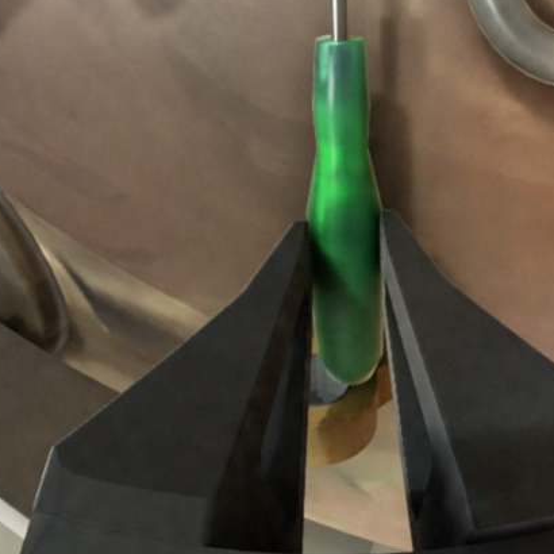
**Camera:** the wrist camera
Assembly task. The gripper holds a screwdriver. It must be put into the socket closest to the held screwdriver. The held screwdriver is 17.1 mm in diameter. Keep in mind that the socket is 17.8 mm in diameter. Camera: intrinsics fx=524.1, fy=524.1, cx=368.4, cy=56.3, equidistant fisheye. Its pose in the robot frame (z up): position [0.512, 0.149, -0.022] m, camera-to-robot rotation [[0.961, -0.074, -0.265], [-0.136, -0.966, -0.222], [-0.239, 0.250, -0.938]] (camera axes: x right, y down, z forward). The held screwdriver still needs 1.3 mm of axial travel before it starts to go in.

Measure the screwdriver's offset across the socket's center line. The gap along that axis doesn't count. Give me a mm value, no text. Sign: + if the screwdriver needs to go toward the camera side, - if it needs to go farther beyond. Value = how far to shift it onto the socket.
1.9
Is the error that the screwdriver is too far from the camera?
Yes
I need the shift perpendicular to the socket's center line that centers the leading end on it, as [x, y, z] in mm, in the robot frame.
[-8.3, 1.3, 4.9]
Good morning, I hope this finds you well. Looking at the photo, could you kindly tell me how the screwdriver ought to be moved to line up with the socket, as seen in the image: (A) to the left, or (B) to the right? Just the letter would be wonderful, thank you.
A
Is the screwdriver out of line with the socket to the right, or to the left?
right
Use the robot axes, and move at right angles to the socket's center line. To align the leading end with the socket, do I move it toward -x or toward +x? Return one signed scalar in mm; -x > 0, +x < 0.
8.3
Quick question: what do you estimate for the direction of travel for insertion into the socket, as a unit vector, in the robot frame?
[-0.15, -0.99, 0.00]
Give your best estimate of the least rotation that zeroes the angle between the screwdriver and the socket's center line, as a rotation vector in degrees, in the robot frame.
[0, 0, -1]
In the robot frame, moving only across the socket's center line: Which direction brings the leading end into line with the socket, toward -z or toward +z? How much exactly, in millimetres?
+z, 4.9 mm
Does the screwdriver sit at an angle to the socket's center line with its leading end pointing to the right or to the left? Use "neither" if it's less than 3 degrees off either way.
neither
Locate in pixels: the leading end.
(350, 370)
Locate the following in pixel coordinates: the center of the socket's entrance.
(315, 379)
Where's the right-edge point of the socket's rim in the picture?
(349, 378)
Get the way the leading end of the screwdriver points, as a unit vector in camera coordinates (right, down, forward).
[0.01, 0.97, 0.26]
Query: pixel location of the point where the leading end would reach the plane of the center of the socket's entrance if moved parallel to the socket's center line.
(350, 373)
